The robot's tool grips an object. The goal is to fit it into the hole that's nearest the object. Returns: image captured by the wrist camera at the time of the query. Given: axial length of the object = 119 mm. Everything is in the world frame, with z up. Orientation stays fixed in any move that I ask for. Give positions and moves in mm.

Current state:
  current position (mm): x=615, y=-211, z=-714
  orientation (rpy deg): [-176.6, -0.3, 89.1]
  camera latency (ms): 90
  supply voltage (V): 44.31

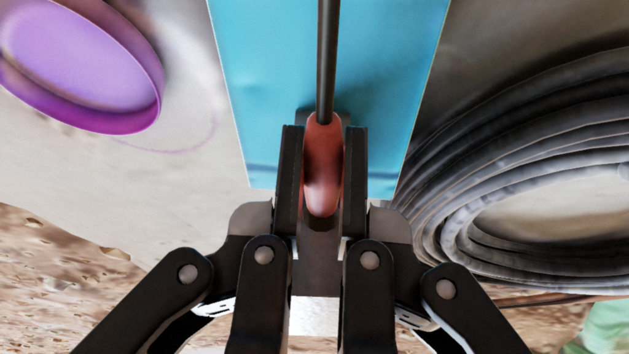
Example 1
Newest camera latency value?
90 ms
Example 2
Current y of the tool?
-211
